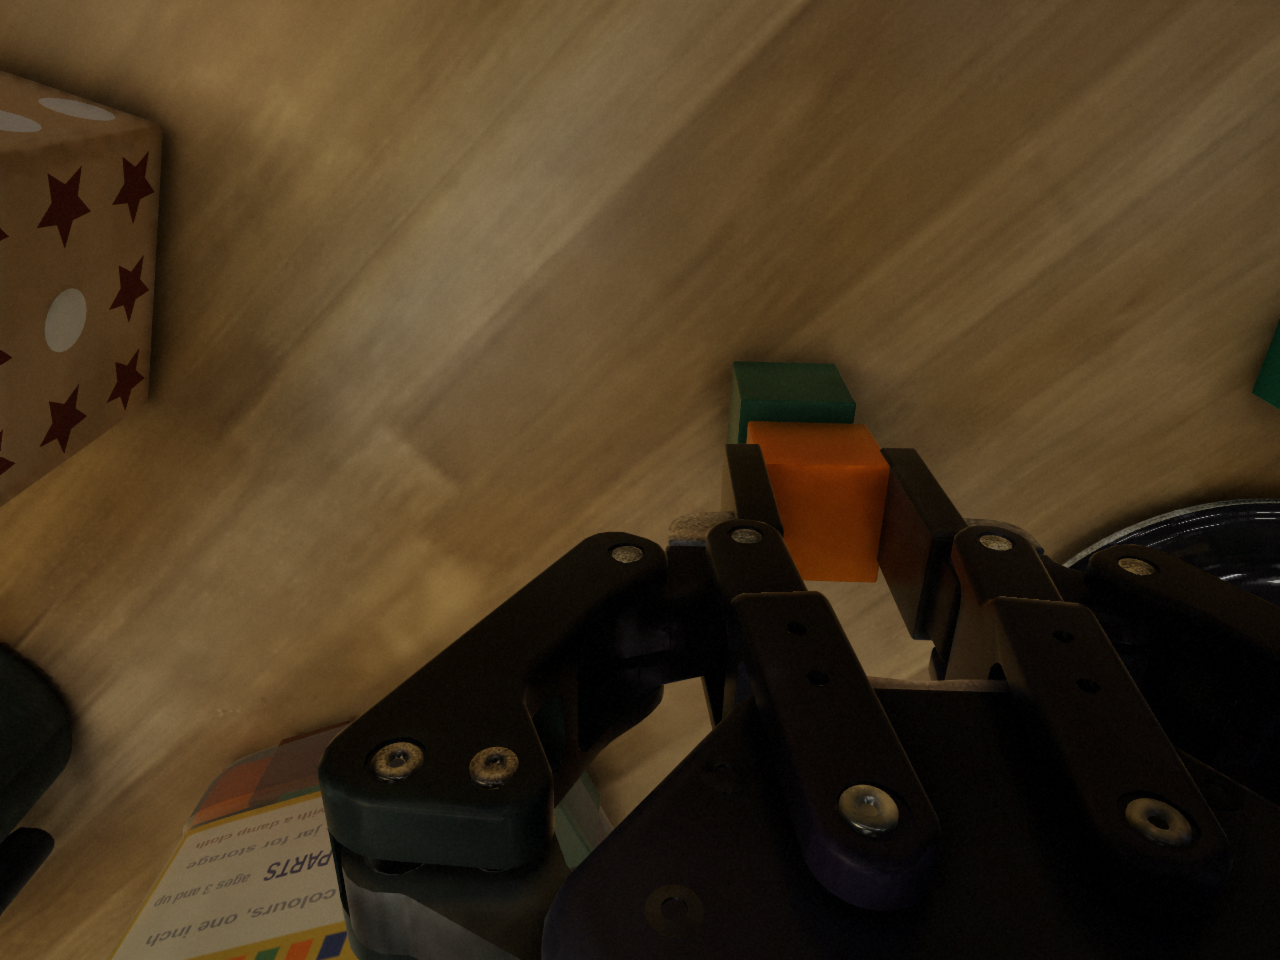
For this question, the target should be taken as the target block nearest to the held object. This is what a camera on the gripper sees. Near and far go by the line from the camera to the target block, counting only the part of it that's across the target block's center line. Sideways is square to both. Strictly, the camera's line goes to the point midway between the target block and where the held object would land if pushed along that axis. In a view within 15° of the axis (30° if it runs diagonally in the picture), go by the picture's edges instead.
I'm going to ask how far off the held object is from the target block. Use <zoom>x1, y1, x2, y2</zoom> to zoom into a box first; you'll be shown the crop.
<zoom>690, 340, 940, 590</zoom>
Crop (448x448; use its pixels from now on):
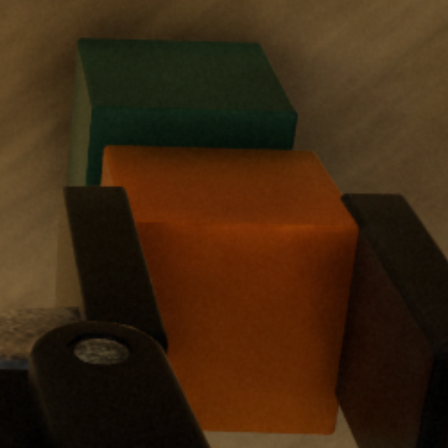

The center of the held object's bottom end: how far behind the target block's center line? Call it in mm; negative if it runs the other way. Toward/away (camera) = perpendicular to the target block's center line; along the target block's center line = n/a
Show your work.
Leading end at (199,243), target block at (184,203)
Gap along the axis ≈ 1.5 mm
Pushed straight on, it lands at (197,237)
Its miss has a component of 36.7 px away from the viewer
Scale that way ≈ 6.9 px/mm
Offset = 36.7 / 6.9 = 5.3 mm
Final answer: 5.3

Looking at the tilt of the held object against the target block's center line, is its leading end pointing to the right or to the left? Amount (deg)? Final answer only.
Left, 1°

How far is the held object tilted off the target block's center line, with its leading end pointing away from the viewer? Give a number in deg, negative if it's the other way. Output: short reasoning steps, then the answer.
Leading end at (199,243)
20 mm back along its center line: (225,311)
If it were straight, that would be at (224,323)
The difference has a component of 11.8 px toward the viewer
At about 7.37 px/mm, that's 11.8 / 7.37 = 1.6 mm
Its back end leans asin(1.6 / 20) = 5° that way, so its leading end points away from the viewer
Final answer: 5

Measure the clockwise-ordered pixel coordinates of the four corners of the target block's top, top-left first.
(91,106), (300,112), (272,293), (76,288)

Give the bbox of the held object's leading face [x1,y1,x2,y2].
[89, 143, 315, 337]

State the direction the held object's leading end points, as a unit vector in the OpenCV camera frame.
[0.03, -0.40, 0.92]

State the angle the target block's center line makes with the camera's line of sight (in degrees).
28°

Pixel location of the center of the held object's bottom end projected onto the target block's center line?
(186,208)
